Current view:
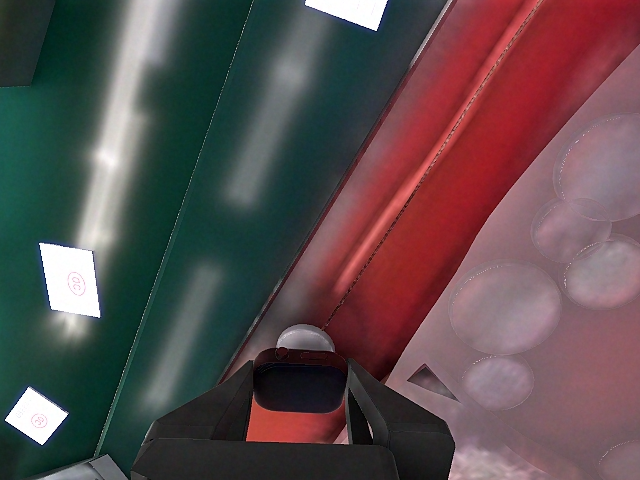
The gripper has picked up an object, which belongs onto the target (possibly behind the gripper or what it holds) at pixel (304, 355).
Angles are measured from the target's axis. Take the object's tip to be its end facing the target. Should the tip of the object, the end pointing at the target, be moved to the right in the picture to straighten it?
Yes

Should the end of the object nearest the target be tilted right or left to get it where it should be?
right

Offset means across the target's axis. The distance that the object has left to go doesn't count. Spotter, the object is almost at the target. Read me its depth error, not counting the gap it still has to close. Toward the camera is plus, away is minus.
-1.7 mm

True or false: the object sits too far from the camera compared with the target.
True

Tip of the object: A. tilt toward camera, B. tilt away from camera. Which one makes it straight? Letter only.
B

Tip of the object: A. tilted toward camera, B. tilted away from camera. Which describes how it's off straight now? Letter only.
A

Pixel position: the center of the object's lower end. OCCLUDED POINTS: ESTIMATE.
(300, 370)

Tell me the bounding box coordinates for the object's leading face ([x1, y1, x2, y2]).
[258, 343, 345, 394]

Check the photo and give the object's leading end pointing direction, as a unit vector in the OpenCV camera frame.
[0.02, -0.60, 0.80]

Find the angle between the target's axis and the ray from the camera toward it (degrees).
39°

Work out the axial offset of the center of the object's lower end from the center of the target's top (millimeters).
9.4 mm

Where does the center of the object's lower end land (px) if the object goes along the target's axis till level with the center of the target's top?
(303, 358)
